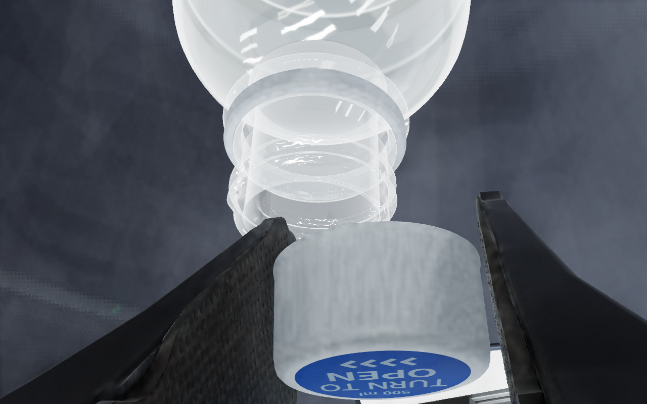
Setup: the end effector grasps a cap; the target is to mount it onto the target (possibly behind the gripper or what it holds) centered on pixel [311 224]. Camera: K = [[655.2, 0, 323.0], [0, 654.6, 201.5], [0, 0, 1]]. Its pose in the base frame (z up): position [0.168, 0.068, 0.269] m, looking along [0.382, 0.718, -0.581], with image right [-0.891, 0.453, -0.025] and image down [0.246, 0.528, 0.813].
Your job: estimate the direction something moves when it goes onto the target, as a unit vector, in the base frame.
[0.00, 0.00, -1.00]

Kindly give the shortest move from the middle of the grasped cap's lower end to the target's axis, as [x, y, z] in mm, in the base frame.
[8.7, -5.1, 0.0]

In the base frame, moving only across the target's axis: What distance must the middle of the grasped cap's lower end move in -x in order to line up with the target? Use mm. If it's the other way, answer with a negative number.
-9

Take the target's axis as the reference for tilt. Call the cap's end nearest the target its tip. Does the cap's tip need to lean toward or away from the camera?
It needs to lean away from the camera.
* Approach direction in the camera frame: [0.02, -0.81, 0.58]

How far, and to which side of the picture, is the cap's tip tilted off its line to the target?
2° to the left

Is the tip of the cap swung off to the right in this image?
No.
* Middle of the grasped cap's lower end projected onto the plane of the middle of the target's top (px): (374, 227)
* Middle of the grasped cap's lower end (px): (375, 269)
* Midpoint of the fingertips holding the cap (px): (367, 192)

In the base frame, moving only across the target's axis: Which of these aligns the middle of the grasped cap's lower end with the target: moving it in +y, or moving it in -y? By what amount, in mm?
-y, 5 mm
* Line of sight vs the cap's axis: 66°
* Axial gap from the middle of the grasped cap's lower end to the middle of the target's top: 8 mm
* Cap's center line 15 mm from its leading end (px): (381, 366)
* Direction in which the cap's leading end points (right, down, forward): [-0.01, -0.86, 0.50]
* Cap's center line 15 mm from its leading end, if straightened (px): (378, 363)

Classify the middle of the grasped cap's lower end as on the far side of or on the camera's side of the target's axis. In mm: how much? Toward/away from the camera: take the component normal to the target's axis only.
Far side, 1 mm

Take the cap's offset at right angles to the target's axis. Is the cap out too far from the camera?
Yes
